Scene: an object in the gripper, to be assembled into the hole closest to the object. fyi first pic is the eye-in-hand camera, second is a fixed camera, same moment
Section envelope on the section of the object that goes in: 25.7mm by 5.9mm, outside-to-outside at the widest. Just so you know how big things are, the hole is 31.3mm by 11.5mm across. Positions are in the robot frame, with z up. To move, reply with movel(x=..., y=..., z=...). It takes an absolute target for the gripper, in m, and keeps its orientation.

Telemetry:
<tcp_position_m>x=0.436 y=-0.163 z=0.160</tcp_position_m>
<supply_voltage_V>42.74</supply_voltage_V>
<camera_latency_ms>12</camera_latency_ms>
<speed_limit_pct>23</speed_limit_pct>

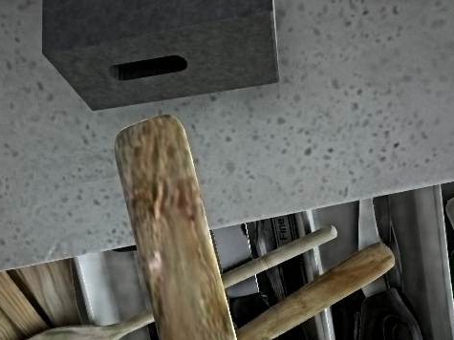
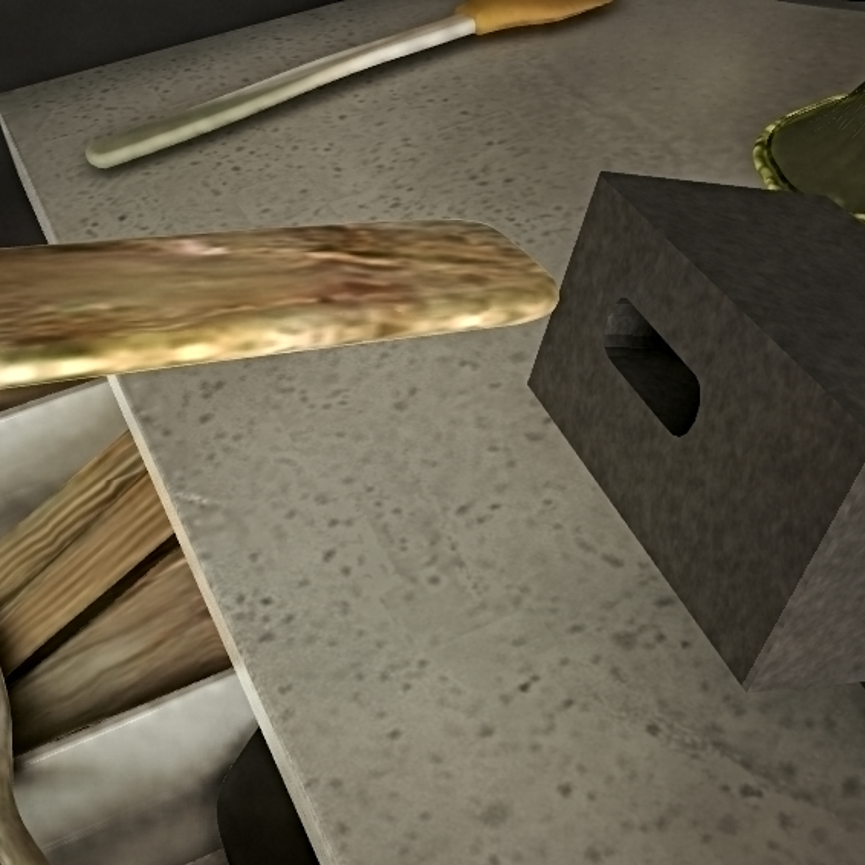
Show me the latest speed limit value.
23%
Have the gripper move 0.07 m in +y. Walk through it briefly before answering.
Now at x=0.436 y=-0.163 z=0.160
Move by x=0.000 y=0.070 z=0.000
x: 0.436 + 0.000 = 0.436
y: -0.163 + 0.070 = -0.093
z: 0.160 + 0.000 = 0.160
Answer: movel(x=0.436, y=-0.093, z=0.160)
